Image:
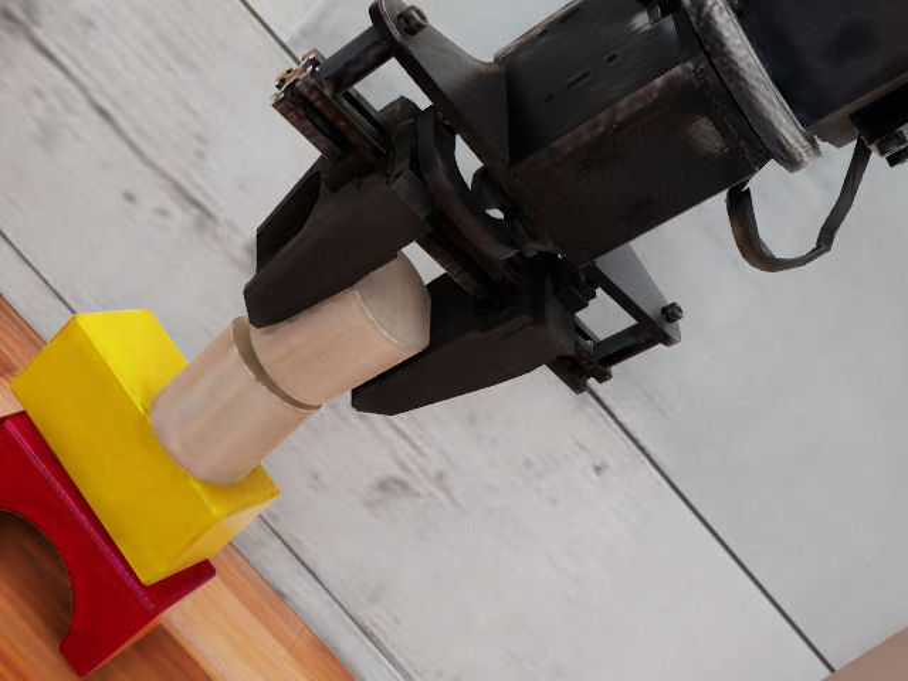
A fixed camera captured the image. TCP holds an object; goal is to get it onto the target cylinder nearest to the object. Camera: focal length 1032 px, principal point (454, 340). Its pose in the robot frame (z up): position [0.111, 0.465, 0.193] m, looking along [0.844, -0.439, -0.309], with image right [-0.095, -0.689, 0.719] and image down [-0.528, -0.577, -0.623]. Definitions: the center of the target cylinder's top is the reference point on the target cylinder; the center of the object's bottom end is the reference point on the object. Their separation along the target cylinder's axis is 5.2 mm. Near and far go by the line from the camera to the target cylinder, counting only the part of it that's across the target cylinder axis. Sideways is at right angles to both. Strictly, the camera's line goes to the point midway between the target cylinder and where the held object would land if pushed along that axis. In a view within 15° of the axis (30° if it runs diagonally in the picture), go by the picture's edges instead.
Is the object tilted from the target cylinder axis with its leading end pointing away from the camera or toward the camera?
Away

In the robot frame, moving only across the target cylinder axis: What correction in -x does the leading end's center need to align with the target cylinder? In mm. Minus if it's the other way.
0
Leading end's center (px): (294, 347)

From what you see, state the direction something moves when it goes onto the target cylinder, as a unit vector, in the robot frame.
[0.00, 0.00, -1.00]
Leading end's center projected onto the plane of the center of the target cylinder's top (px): (279, 361)
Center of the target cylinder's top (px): (280, 361)
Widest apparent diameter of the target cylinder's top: 124 px
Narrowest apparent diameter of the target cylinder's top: 55 px

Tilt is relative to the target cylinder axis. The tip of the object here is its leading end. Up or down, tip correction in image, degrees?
Down 10°

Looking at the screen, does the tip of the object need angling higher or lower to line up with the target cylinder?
Lower

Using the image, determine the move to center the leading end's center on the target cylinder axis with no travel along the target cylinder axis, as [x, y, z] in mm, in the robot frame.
[0.2, -0.1, 0.0]

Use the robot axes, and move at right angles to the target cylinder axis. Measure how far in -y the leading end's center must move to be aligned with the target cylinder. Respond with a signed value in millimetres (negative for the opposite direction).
0
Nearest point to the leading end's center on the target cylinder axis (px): (295, 347)
